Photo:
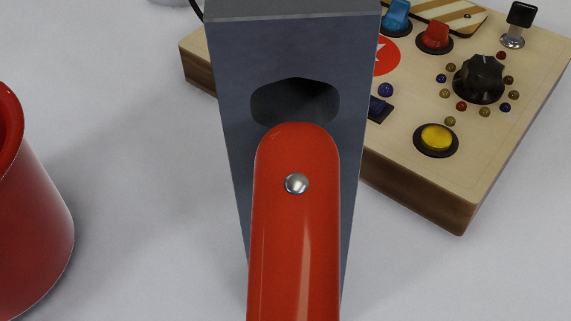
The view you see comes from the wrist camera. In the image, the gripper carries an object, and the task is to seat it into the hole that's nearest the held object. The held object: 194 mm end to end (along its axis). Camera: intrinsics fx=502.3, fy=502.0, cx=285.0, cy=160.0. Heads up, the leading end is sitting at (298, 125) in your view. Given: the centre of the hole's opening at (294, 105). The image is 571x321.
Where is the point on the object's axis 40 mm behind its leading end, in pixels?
(293, 312)

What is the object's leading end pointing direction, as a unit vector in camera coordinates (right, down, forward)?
[0.04, -0.87, 0.49]

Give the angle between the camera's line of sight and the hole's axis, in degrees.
45 degrees

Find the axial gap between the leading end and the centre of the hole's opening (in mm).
7 mm

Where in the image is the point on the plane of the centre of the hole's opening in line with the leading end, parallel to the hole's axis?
(296, 104)

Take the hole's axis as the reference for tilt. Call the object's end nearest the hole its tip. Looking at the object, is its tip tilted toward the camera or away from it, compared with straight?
toward

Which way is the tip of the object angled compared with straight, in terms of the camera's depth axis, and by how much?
Toward the camera, 9°

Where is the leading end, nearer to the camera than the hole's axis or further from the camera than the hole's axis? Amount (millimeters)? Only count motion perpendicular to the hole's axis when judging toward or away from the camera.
0 mm

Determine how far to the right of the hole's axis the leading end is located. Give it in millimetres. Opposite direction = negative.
0

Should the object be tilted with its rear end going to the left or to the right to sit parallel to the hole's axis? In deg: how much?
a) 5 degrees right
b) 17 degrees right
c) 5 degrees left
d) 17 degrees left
a

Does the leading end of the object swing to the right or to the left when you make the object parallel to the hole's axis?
Left
